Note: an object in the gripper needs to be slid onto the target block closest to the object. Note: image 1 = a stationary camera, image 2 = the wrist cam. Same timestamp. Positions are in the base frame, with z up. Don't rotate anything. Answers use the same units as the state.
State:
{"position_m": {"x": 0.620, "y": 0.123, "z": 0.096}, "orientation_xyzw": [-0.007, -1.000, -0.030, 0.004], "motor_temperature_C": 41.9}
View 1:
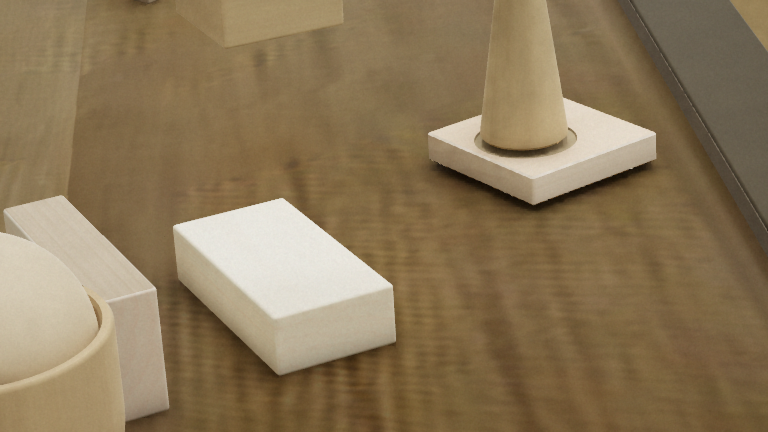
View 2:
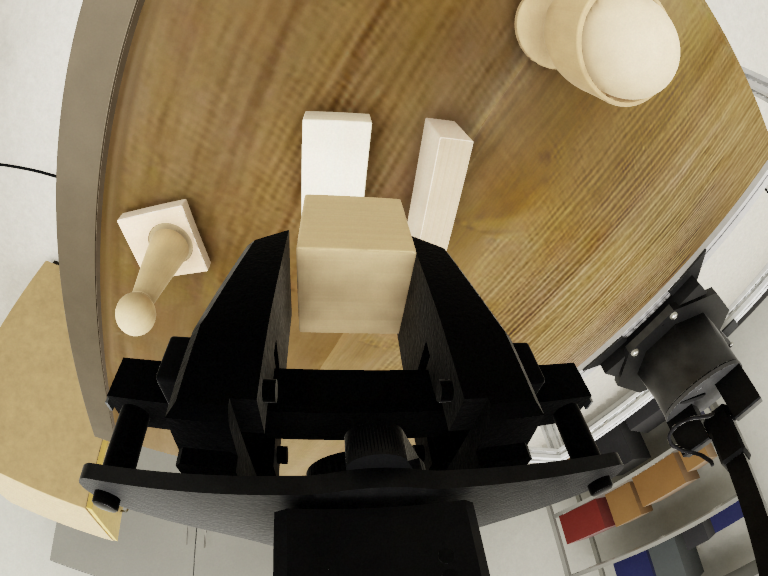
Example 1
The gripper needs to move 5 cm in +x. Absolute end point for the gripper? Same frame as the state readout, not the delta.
{"x": 0.670, "y": 0.123, "z": 0.096}

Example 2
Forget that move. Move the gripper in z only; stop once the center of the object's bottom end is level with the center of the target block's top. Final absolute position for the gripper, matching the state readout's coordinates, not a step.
{"x": 0.620, "y": 0.123, "z": 0.034}
